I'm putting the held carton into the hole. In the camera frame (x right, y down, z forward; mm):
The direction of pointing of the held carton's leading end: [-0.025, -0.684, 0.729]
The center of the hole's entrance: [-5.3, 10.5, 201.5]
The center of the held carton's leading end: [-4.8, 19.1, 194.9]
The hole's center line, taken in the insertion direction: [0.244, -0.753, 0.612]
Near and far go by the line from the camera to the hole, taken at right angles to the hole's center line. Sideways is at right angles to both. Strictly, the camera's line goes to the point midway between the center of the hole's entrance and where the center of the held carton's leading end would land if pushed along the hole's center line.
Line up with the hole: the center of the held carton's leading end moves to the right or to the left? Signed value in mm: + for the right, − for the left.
-3.1
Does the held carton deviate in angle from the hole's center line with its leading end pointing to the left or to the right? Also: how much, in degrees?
14° left
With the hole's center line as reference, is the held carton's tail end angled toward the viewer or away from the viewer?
toward
